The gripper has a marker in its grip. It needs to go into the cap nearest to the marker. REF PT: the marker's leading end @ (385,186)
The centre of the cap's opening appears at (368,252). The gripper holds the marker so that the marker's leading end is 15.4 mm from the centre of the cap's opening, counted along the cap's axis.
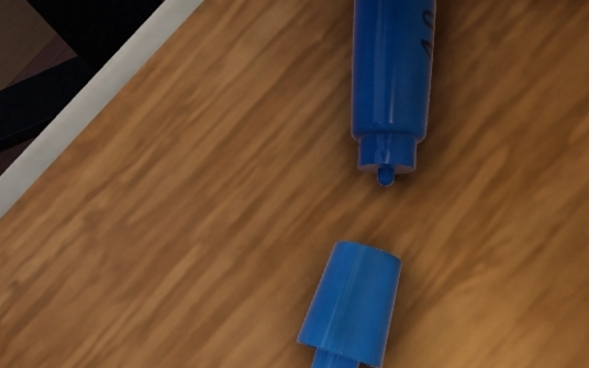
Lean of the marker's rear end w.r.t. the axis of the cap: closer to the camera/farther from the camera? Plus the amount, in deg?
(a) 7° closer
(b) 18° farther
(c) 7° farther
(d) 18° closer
a
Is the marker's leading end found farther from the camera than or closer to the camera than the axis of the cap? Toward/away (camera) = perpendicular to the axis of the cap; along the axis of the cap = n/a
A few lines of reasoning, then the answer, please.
Leading end at (385,186), cap at (368,252)
Gap along the axis ≈ 15.4 mm
Pushed straight in, it lands at (365,253)
Its miss has a component of 1.9 px farther from the camera
Scale that way ≈ 0.86 px/mm
Offset = 1.9 / 0.86 = 2.2 mm
Final answer: farther
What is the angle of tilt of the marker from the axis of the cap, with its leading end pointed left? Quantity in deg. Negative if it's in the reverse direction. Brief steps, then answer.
Leading end at (385,186)
30 mm back along its center line: (392,51)
If it were straight, that would be at (422,62)
The difference has a component of 31.5 px left
At about 4.54 px/mm, that's 31.5 / 4.54 = 6.9 mm
Its rear end leans asin(6.9 / 30) = 13° that way, so its leading end points right
Final answer: -13
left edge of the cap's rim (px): (338,243)
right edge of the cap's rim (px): (399,261)
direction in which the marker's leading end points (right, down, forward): [-0.07, 0.99, -0.09]
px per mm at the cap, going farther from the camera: 0.9
